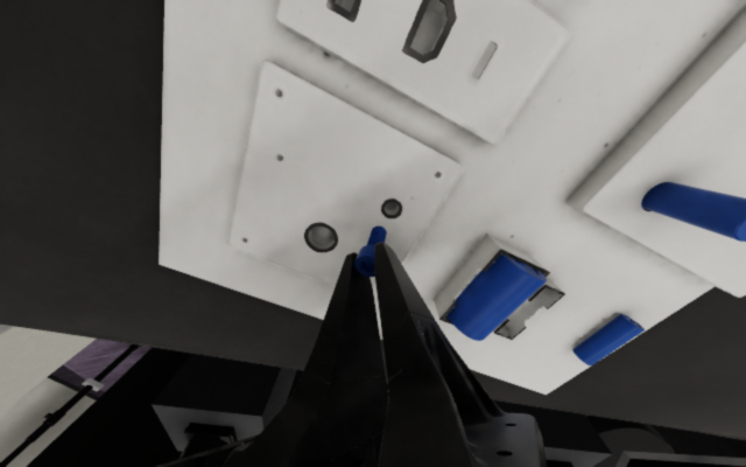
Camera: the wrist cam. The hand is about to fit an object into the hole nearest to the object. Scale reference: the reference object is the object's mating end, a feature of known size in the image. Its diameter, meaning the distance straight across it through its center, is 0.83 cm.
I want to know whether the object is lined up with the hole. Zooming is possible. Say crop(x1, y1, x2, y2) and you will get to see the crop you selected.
crop(330, 150, 450, 270)
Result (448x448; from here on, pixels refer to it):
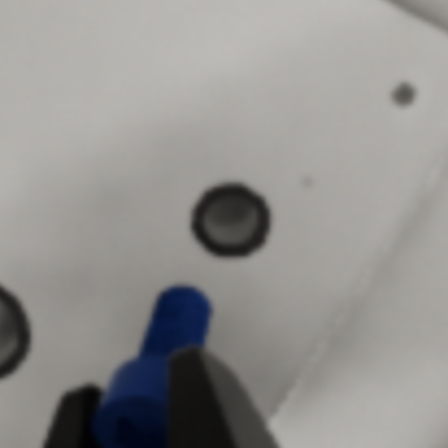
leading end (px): (184, 306)
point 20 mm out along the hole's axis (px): (238, 273)
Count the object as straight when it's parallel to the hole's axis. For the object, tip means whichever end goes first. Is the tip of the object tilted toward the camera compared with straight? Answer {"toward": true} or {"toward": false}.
{"toward": true}
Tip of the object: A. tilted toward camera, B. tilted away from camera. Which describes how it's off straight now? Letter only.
A
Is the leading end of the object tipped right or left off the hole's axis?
right
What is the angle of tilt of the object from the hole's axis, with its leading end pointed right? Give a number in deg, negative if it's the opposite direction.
10
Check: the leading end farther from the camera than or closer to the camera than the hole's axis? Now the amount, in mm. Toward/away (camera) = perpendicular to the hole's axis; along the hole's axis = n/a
farther, 6.3 mm
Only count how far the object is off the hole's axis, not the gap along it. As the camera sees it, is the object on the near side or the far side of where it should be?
the far side
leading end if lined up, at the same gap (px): (237, 263)
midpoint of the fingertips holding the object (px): (144, 383)
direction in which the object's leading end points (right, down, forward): [0.18, -0.55, 0.82]
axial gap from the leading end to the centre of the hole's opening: 16.3 mm
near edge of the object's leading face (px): (181, 282)
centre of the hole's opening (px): (231, 222)
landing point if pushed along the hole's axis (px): (183, 261)
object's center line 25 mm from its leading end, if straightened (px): (184, 400)
